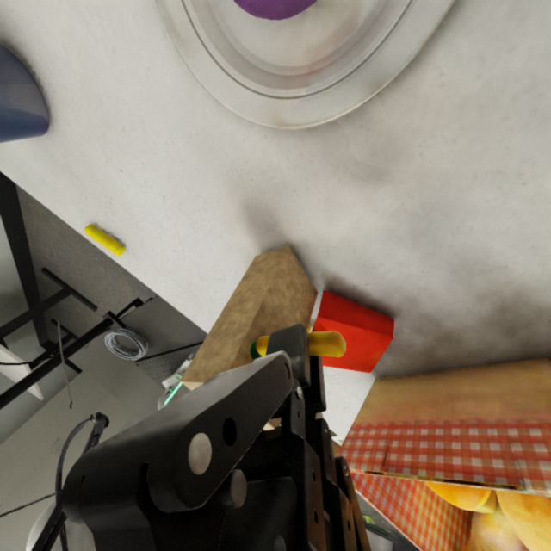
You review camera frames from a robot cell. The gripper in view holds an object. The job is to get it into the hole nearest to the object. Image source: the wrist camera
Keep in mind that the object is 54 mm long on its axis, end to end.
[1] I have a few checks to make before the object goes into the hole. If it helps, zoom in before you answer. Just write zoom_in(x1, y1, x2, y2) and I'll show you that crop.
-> zoom_in(210, 280, 340, 410)
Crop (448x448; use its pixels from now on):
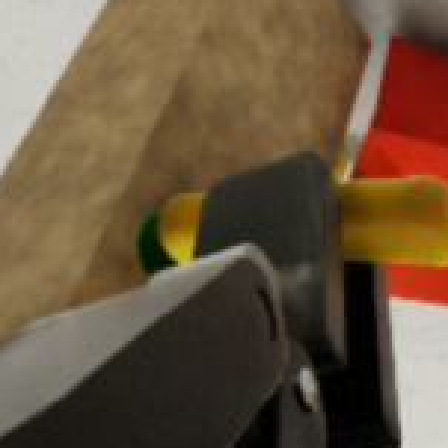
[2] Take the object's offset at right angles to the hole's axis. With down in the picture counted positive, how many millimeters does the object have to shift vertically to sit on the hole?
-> 3 mm
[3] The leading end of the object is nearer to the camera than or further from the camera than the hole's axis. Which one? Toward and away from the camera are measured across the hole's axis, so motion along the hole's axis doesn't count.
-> Further
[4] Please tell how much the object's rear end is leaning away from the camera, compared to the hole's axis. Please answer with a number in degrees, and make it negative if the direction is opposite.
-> -1
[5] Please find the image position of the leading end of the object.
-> (175, 232)
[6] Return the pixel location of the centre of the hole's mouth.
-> (166, 252)
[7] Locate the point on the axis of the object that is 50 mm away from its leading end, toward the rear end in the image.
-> (430, 223)
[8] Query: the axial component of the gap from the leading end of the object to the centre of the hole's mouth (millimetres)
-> 1 mm
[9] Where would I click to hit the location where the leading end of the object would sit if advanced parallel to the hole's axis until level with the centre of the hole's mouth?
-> (171, 232)
